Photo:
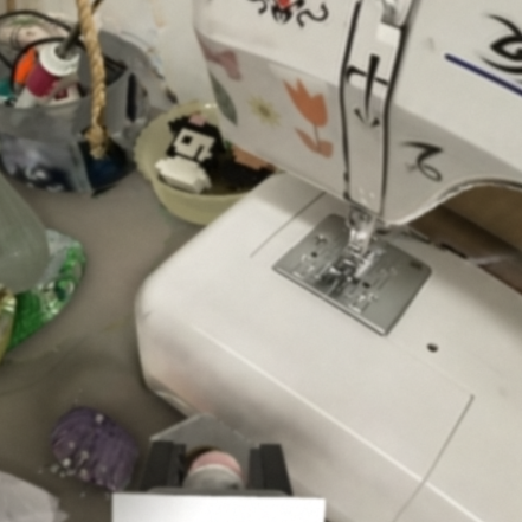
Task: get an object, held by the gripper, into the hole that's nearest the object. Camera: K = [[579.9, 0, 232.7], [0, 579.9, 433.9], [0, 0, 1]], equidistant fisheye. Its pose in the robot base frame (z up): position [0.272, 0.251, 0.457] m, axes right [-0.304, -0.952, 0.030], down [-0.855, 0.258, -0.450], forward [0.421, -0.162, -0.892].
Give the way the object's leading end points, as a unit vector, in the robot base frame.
[0.46, -0.14, -0.88]
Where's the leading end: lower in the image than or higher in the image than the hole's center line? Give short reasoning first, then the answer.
Leading end at [214, 478], hole at [204, 475]
Gap along the axis ≈ 28.7 mm
Pushed straight in, it lands at [205, 471]
Its miss has a component of 3.5 px up in the image
Scale that way ≈ 2.29 px/mm
Offset = 3.5 / 2.29 = 1.5 mm
=> higher
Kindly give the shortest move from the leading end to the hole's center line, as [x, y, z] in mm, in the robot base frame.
[-1.3, 0.5, -0.7]
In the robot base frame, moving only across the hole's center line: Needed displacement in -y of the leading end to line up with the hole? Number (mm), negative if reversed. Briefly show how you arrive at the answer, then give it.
Move right ≈ -0.1 mm, along [-0.22, -0.97, -0.12]
Move down in the image ≈ 1.5 mm, along [-0.84, 0.25, -0.48]
y: -0.1 × -0.97 + 1.5 × 0.25 = 0.5 mm
=> -0.5
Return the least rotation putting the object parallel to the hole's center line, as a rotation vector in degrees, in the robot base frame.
[7, -2, 4]
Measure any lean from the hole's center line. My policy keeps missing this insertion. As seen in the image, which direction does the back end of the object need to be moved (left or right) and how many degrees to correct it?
Right, 8 degrees
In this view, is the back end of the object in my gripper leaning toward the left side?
Yes
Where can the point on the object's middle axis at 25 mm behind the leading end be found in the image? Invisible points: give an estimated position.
[214, 486]
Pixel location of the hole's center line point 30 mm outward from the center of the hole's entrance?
[214, 482]
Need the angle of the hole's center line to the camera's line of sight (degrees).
9°
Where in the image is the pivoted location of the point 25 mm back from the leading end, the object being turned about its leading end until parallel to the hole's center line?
[225, 486]
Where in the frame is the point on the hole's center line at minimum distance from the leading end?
[214, 482]
